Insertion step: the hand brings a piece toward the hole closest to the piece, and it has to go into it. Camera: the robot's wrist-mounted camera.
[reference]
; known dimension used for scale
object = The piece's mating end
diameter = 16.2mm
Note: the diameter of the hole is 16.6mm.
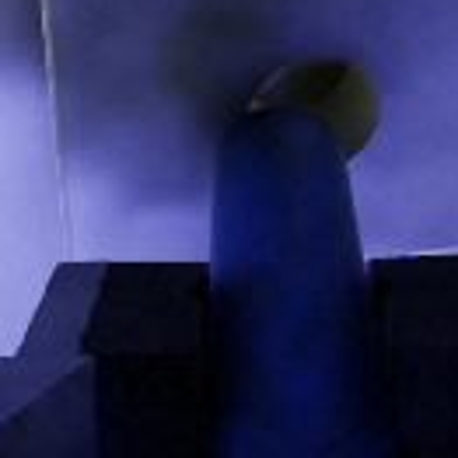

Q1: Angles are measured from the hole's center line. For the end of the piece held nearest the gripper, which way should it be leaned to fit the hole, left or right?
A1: right
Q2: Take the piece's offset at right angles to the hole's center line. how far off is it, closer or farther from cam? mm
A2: farther, 2.6 mm
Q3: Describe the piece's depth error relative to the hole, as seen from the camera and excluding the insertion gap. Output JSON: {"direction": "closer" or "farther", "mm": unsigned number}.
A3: {"direction": "farther", "mm": 2.6}
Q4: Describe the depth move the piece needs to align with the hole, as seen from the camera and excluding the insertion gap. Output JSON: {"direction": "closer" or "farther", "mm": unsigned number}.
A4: {"direction": "closer", "mm": 2.6}
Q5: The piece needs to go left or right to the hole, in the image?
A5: Right
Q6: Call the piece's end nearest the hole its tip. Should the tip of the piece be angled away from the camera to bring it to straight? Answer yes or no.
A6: no
